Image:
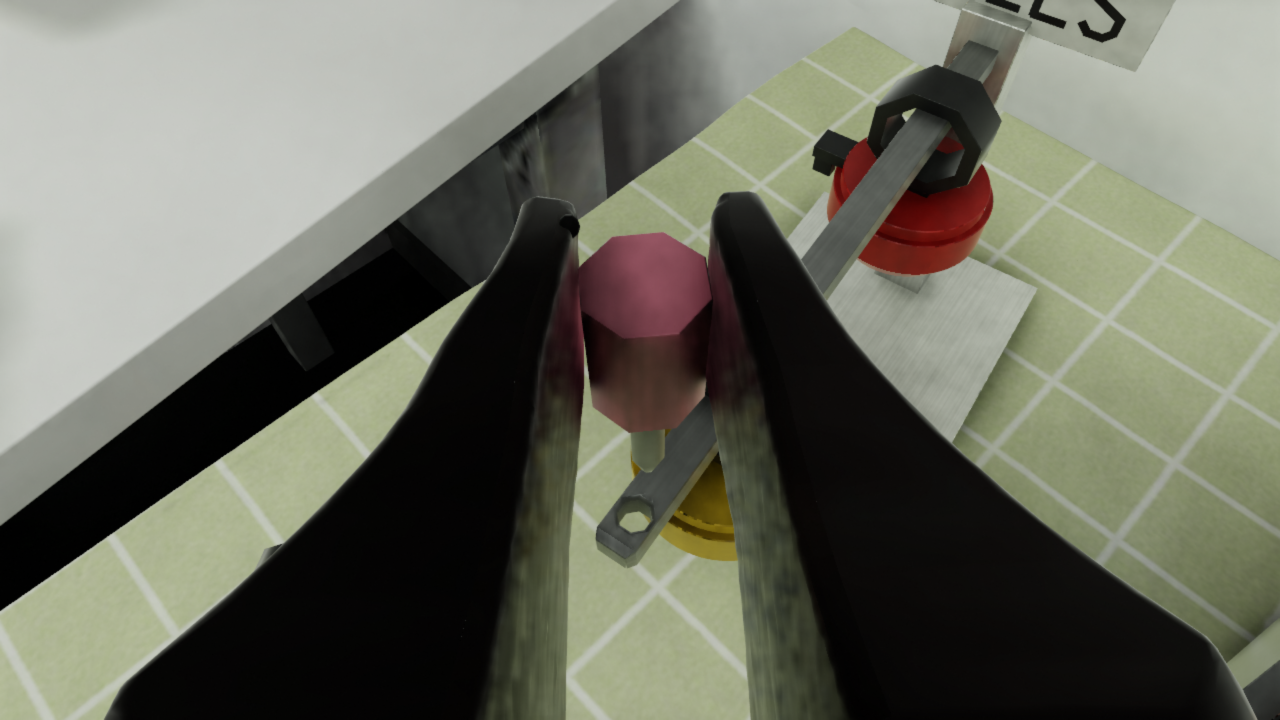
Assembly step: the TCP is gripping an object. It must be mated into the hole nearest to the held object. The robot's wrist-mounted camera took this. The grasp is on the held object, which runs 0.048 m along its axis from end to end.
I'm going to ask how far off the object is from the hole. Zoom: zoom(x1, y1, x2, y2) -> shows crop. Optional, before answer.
zoom(470, 290, 770, 590)
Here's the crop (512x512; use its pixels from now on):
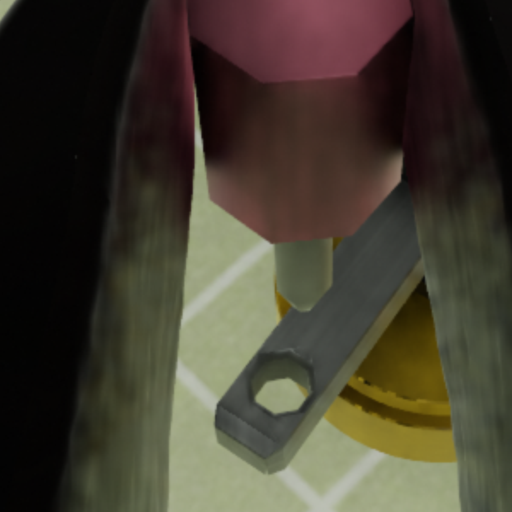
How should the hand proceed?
Shift the object 2.6 mm left and 3.4 mm away from the camera. Then push it straight in.
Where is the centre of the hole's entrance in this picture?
[280, 383]
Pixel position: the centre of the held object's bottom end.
[303, 302]
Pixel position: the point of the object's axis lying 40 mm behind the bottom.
[299, 56]
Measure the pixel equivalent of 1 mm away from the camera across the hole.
8.4
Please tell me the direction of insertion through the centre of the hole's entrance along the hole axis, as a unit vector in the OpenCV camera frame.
[0.02, 0.55, 0.83]
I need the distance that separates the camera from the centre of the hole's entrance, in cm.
16.5 cm
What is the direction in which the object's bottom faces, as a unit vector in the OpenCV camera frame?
[0.02, 0.54, 0.84]
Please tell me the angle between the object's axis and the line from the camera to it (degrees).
26 degrees
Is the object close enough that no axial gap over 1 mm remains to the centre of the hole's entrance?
No
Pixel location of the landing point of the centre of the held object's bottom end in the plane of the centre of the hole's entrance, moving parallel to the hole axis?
[305, 411]
